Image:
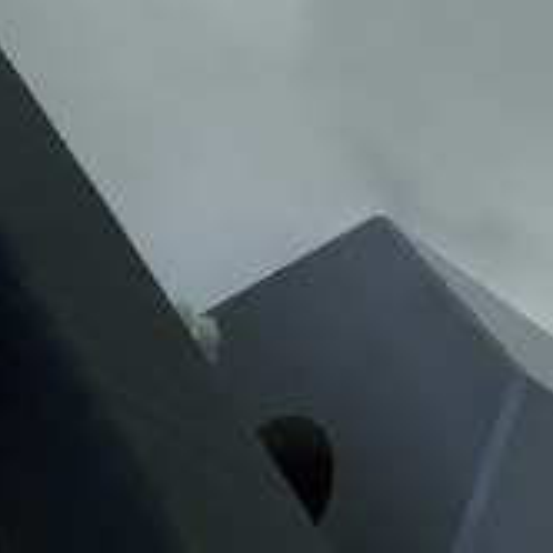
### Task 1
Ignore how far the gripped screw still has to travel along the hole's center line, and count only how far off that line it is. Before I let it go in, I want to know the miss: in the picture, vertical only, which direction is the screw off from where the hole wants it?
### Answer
Up
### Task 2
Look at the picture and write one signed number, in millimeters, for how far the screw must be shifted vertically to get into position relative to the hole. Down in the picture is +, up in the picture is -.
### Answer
+2.8 mm
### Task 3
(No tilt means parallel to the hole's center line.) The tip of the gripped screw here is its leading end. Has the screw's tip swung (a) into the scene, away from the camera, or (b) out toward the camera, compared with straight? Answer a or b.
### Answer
b
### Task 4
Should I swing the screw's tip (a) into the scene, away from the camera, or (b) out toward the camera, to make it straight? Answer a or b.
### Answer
a
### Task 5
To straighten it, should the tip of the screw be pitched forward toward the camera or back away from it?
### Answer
The tip should be pitched back away from the camera.
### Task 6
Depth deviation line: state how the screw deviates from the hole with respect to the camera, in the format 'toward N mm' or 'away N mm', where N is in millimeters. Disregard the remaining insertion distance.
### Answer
toward 3.5 mm
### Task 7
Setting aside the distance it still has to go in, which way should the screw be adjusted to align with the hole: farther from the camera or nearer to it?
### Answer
Farther
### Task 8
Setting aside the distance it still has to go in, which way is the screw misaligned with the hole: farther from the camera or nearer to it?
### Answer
Nearer
